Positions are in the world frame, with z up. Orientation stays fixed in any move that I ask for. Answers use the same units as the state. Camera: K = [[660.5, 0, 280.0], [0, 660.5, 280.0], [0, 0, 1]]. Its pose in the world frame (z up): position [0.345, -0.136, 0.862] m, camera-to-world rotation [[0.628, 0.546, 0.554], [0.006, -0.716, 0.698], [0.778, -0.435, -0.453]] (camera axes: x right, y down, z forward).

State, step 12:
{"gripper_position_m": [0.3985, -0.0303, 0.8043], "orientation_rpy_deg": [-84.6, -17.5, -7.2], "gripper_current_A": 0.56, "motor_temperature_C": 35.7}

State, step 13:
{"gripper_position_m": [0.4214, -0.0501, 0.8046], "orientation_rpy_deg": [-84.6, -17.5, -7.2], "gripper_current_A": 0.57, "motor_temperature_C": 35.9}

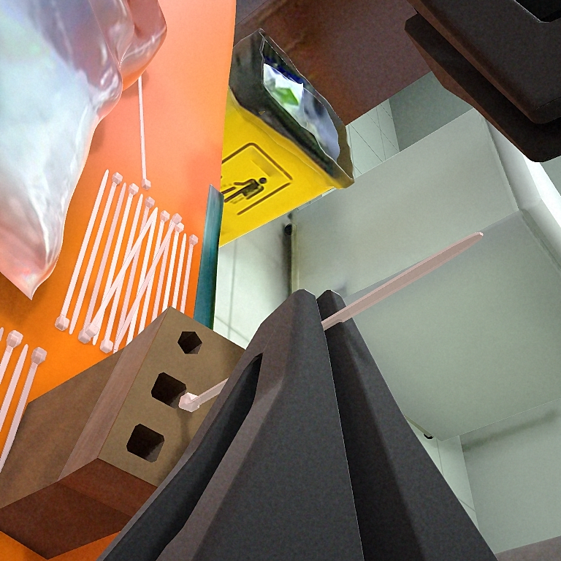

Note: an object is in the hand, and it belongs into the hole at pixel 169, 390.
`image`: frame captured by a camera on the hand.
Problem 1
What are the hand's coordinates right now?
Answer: [0.4214, -0.0501, 0.8046]
